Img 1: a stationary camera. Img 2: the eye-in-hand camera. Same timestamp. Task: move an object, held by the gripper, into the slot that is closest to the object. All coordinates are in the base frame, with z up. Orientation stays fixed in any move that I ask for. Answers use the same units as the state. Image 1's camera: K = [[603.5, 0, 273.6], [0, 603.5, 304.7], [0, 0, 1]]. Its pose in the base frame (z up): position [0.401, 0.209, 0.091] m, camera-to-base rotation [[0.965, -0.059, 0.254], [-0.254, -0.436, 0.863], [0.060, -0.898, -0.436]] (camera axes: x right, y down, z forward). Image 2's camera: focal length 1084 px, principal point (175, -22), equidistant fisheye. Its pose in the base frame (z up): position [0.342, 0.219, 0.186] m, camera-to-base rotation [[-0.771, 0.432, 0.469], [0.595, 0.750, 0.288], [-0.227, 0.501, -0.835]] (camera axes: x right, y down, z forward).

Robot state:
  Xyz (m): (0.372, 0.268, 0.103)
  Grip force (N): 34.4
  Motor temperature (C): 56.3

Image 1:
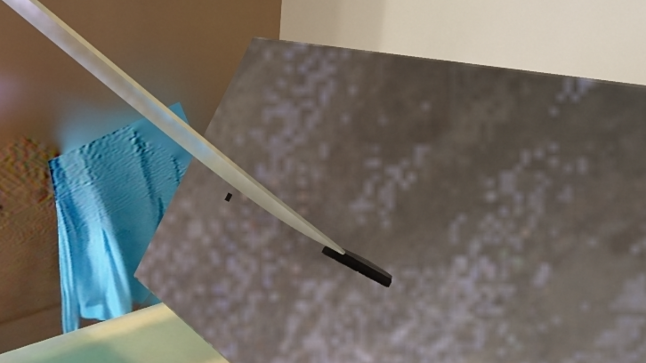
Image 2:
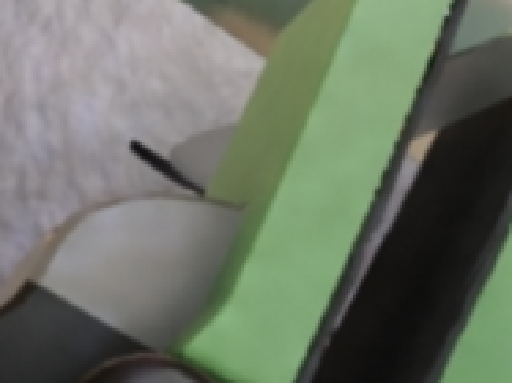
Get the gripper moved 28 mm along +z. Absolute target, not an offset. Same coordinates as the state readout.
(0.372, 0.268, 0.131)

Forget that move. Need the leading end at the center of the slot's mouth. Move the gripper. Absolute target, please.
(0.376, 0.265, 0.101)
